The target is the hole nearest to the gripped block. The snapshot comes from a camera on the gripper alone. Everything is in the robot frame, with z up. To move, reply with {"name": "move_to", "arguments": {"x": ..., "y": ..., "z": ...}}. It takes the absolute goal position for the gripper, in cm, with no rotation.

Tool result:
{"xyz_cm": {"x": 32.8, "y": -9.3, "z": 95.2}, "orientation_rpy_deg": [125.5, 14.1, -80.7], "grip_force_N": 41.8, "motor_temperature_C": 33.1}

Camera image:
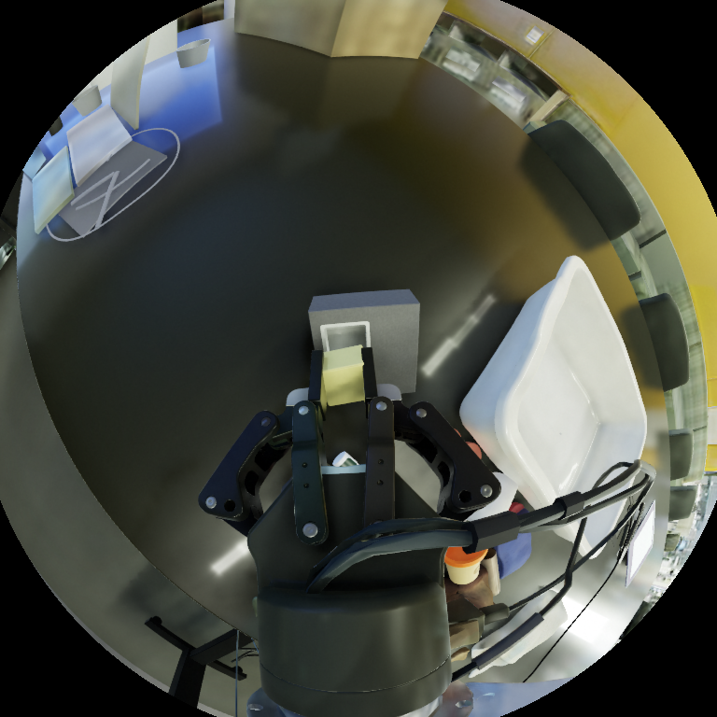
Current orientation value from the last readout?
[125.5, 14.1, -80.7]
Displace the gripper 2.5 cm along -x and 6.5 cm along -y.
{"name": "move_to", "arguments": {"x": 30.3, "y": -15.8, "z": 95.2}}
